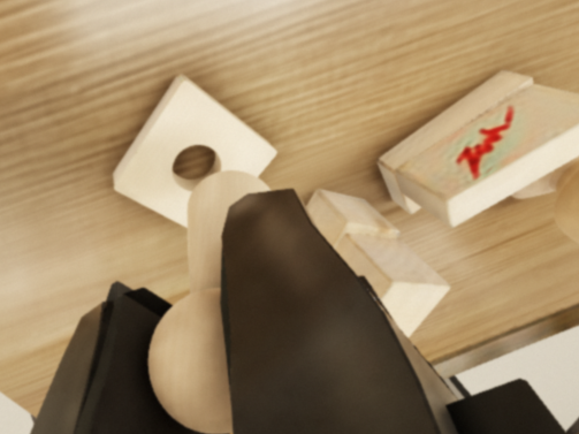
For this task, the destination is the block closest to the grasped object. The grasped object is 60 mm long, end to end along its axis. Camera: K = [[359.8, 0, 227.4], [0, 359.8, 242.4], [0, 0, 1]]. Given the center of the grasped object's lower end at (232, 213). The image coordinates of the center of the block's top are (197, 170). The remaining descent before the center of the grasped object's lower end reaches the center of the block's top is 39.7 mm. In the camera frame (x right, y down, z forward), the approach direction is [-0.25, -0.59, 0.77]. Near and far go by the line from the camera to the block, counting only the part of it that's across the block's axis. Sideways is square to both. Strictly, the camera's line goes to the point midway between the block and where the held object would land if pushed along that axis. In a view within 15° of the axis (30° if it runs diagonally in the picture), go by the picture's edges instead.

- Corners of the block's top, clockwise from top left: (184, 78), (279, 152), (207, 238), (110, 189)
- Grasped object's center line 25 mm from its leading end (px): (227, 264)
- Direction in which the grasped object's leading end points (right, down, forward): [0.05, -0.50, 0.87]
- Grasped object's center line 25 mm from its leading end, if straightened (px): (262, 274)

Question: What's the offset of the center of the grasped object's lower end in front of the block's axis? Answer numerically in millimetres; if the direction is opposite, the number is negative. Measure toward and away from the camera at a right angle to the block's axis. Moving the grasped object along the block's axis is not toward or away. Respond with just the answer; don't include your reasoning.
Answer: 4.6

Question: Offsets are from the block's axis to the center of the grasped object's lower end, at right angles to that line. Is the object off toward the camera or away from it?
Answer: toward

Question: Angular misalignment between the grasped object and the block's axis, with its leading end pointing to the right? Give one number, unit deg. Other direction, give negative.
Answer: 14

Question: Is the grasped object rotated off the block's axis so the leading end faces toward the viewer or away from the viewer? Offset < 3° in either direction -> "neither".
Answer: Away
